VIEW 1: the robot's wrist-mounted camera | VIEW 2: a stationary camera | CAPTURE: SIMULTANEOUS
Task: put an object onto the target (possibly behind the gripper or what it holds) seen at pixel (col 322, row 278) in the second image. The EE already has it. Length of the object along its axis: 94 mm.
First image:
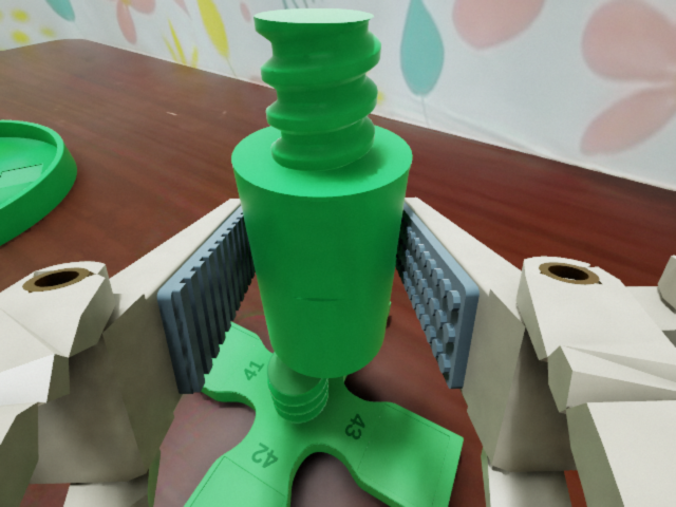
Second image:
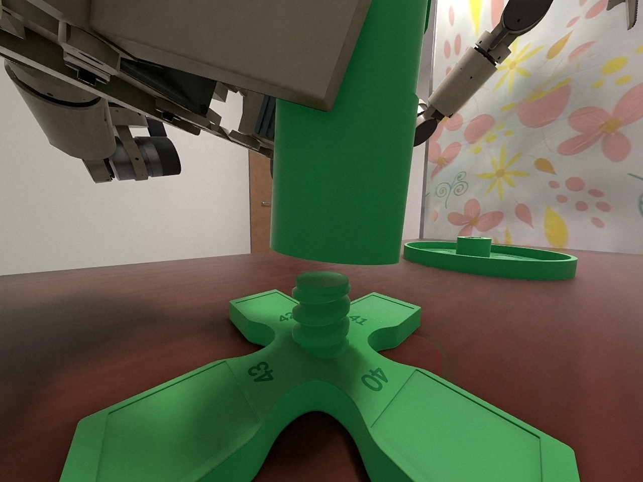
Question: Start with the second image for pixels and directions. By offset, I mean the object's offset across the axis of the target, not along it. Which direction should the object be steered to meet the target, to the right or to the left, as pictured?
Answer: It should be steered to the left.

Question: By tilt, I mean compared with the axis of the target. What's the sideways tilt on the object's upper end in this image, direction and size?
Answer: Right, 3°

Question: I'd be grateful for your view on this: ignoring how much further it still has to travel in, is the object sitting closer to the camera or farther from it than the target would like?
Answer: closer

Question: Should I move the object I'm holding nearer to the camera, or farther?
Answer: I should move it farther.
